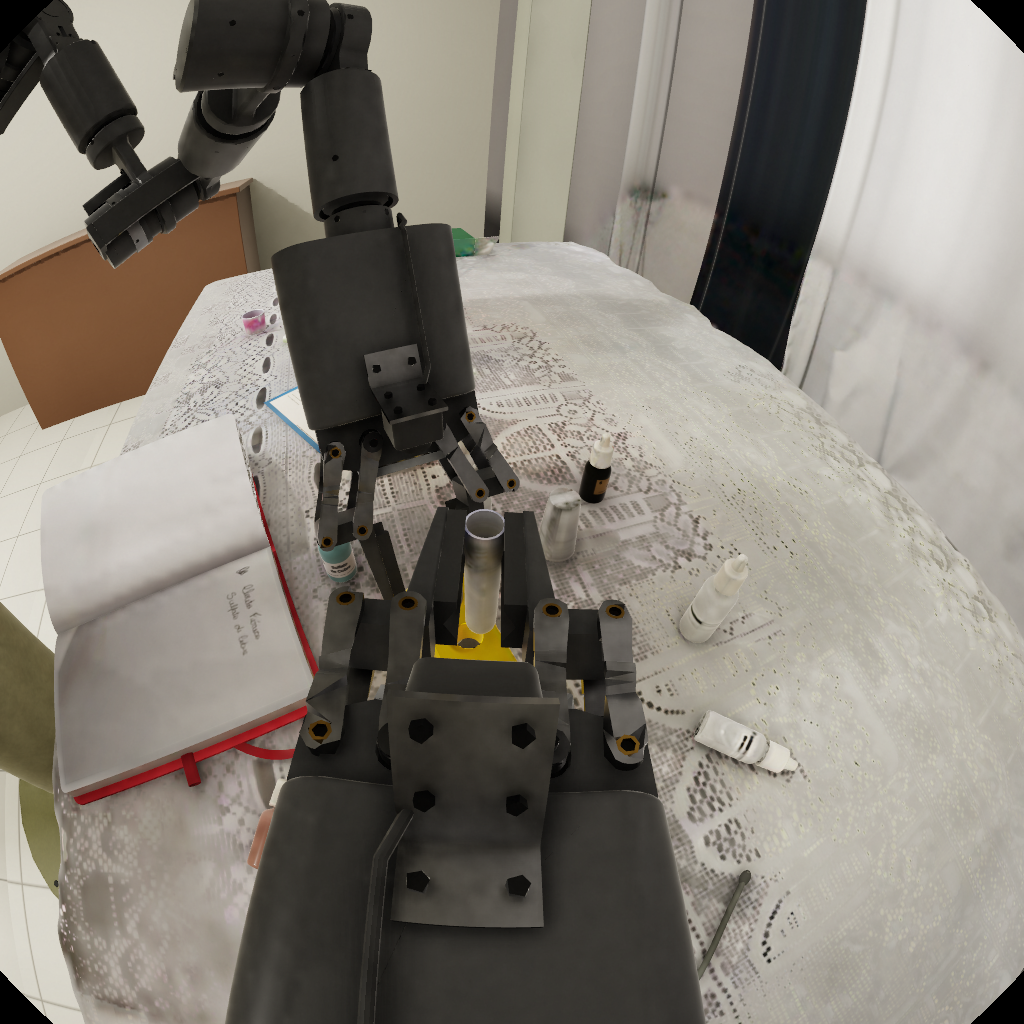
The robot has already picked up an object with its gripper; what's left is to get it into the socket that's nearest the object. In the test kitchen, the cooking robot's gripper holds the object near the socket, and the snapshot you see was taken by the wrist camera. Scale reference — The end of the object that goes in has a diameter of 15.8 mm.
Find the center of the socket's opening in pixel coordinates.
(468, 635)
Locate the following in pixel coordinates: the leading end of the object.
(480, 624)
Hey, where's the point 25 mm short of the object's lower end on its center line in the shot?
(481, 597)
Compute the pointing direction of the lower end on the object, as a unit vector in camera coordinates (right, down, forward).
[-0.08, 0.71, 0.70]
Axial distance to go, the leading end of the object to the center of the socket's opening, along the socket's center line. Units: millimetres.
18.4 mm
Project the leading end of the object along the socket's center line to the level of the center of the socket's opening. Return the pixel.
(479, 641)
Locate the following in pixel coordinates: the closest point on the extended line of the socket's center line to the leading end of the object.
(468, 618)
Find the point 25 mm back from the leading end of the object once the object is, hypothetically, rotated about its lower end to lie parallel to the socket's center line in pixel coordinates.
(481, 598)
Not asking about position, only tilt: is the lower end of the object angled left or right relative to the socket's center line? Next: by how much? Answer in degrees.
0.2° left
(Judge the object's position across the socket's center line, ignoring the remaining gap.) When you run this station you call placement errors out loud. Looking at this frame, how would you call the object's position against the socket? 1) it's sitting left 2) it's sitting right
2
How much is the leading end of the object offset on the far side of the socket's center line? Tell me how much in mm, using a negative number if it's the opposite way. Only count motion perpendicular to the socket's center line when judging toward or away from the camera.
-3.5
